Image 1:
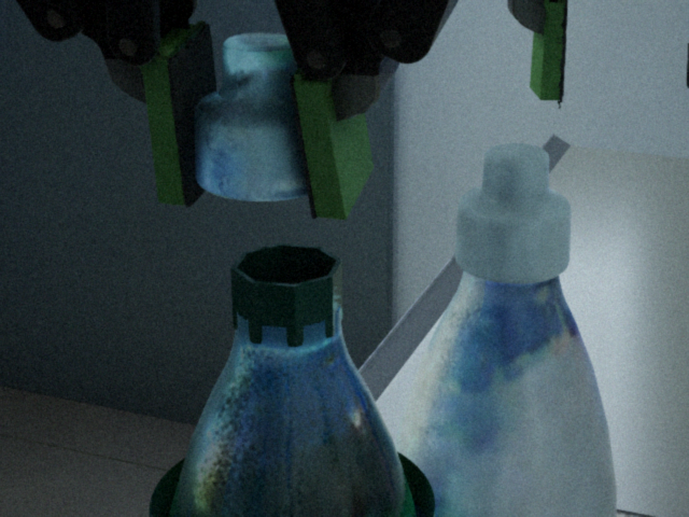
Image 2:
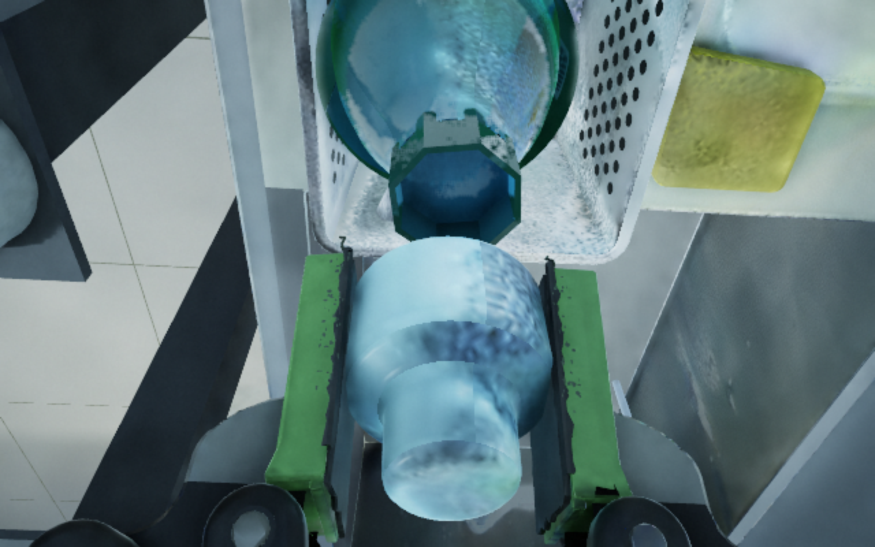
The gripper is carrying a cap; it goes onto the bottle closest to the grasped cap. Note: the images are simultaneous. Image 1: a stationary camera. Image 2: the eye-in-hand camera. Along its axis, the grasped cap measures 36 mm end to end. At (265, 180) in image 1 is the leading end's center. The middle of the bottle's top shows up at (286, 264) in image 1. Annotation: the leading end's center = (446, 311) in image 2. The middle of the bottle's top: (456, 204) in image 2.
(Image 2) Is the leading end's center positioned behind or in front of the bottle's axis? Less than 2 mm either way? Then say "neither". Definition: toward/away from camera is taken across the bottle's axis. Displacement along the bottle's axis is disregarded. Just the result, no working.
behind

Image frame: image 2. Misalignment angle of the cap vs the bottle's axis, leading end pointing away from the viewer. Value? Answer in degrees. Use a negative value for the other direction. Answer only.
+1
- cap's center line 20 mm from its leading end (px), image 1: (263, 103)
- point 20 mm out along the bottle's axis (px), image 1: (285, 192)
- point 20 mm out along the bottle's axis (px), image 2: (460, 263)
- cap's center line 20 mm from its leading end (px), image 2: (448, 396)
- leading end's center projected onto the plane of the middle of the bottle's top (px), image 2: (443, 232)
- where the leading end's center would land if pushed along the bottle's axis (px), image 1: (268, 273)

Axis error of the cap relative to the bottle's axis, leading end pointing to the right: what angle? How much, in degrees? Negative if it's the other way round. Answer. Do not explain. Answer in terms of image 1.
0

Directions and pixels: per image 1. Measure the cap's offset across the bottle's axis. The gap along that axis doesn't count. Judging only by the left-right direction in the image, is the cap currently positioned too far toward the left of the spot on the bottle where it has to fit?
Yes

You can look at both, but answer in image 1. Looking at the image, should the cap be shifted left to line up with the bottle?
No
